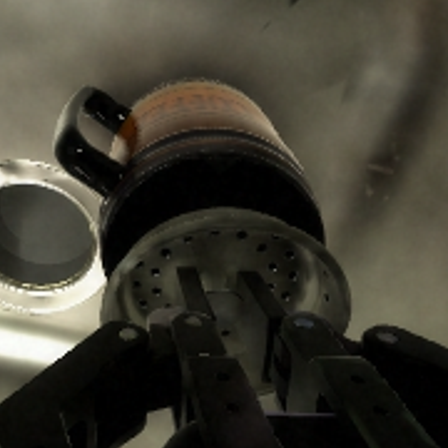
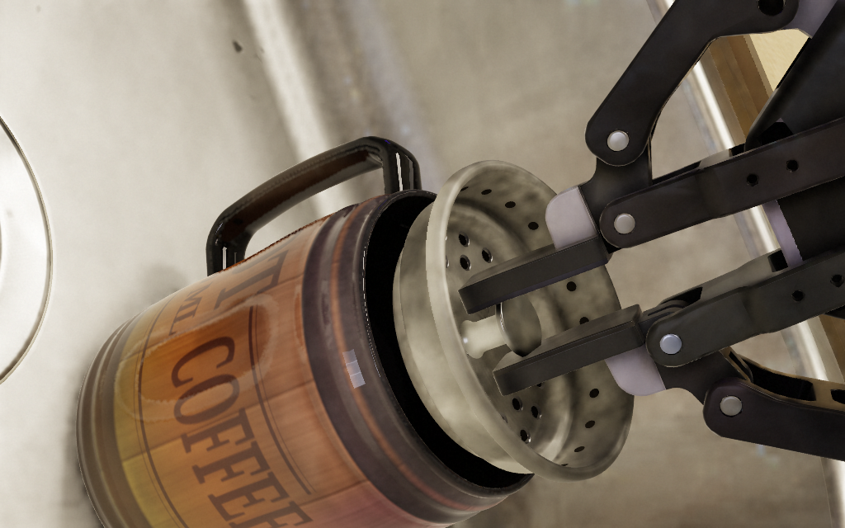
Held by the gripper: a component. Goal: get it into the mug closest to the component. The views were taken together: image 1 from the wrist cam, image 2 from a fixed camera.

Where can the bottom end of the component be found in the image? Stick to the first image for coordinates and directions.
[213, 278]
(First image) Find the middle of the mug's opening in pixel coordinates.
[211, 258]
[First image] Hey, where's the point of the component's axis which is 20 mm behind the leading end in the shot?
[220, 317]
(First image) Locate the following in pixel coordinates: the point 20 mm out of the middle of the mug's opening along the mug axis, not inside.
[218, 291]
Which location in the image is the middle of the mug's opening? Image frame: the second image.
[465, 336]
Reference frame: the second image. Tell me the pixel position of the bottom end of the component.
[470, 341]
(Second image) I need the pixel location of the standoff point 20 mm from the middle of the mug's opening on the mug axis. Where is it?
[528, 311]
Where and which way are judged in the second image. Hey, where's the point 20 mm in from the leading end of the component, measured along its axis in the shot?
[533, 317]
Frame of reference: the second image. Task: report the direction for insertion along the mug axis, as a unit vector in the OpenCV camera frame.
[-0.79, 0.36, 0.50]
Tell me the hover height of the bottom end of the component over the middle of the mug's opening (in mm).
4 mm
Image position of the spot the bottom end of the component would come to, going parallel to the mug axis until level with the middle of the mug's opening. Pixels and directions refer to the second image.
[456, 346]
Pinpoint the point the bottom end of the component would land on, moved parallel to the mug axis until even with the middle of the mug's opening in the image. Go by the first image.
[211, 271]
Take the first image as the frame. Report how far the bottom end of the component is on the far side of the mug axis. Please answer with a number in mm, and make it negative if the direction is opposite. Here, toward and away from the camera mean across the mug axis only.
6
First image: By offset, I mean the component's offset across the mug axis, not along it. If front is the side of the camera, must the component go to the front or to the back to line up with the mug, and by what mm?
To the front, 6 mm.
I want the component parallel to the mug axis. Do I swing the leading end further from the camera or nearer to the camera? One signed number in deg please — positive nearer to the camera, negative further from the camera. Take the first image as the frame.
-4
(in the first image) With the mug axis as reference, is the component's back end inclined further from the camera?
Yes
